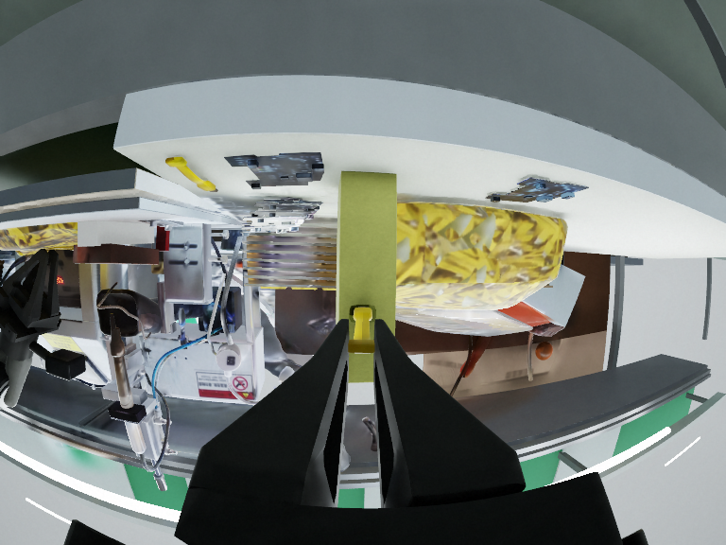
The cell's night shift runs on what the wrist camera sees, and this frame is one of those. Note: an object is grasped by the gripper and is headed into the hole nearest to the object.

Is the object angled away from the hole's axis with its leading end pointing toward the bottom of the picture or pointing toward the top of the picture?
up

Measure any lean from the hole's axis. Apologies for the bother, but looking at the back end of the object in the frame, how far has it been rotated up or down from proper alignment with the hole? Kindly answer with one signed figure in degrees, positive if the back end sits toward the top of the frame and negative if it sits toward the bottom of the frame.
-5°

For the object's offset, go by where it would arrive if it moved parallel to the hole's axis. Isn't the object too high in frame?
Yes

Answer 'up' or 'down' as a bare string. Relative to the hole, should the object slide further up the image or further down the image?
down

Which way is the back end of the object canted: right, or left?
It's canted left.

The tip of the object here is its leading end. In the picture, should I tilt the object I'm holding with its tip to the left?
Yes

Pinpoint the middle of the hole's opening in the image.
[362, 313]

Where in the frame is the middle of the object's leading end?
[363, 308]

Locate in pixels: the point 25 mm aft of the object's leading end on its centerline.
[362, 319]

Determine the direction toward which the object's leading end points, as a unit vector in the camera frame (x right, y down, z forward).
[0.01, -0.11, 0.99]

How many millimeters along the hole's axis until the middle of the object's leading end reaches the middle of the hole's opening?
Unclear when looking along the axis: roughly 0 to 12 mm. A side view would help.

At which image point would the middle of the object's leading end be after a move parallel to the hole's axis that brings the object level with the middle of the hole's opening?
[362, 307]

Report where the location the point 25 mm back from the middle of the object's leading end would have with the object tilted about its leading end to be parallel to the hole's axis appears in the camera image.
[369, 314]

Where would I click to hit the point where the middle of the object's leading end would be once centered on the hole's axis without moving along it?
[363, 314]
